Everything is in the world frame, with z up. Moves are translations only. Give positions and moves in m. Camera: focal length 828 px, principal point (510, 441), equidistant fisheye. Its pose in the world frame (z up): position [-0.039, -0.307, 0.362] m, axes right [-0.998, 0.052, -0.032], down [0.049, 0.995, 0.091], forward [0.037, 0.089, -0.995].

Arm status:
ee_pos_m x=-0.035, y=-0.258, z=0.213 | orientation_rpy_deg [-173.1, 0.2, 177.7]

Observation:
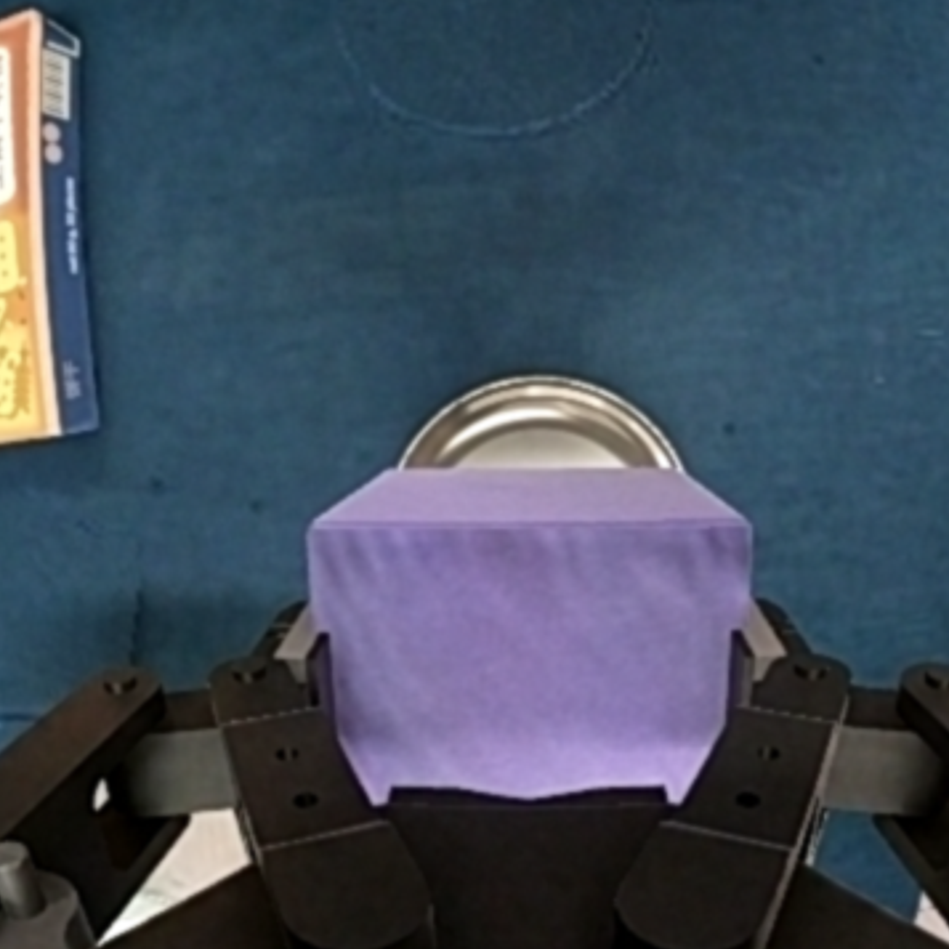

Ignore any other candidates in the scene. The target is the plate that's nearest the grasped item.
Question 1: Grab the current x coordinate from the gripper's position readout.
-0.035 m

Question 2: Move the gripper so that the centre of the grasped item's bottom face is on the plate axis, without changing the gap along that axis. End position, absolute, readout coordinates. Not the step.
x=-0.036, y=-0.244, z=0.213
